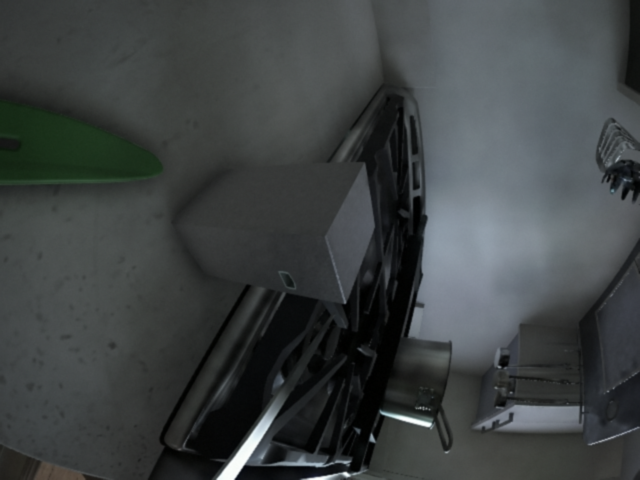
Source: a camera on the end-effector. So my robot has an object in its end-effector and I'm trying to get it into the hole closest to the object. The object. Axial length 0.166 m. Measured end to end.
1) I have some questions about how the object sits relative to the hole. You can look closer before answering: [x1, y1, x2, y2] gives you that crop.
[260, 210, 500, 450]
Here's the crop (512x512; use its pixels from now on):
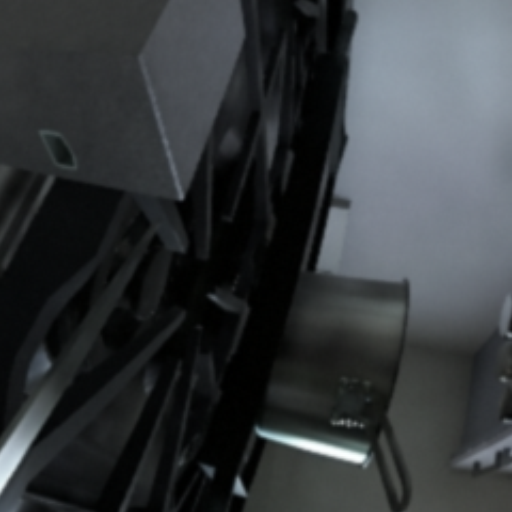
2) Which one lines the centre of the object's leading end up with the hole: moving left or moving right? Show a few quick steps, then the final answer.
Leading end at (159, 217), hole at (60, 150)
Gap along the axis ≈ 12.4 mm
Pushed straight in, it lands at (186, 153)
Its miss has a component of 113.8 px right
Scale that way ≈ 5.85 px/mm
Offset = 113.8 / 5.85 = 19.5 mm
So: Left
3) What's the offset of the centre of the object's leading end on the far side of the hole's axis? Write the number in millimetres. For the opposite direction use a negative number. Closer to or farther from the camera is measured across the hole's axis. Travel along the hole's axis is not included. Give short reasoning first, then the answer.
Leading end at (159, 217), hole at (60, 150)
Gap along the axis ≈ 12.4 mm
Pushed straight in, it lands at (186, 153)
Its miss has a component of 52.8 px to the near side
Scale that way ≈ 3.09 px/mm
Offset = 52.8 / 3.09 = 17.1 mm
So: -17.1
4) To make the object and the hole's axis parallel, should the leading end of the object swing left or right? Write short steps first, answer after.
Leading end at (159, 217)
30 mm back along its center line: (52, 390)
If it were straight, that would be at (77, 403)
The difference has a component of 28.2 px left
At about 7.87 px/mm, that's 28.2 / 7.87 = 3.6 mm
Its rear end leans asin(3.6 / 30) = 7° that way, so its leading end points right
So: Left
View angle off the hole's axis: 61°
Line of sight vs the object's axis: 61°
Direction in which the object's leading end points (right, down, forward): [0.47, -0.62, 0.63]
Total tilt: 7°
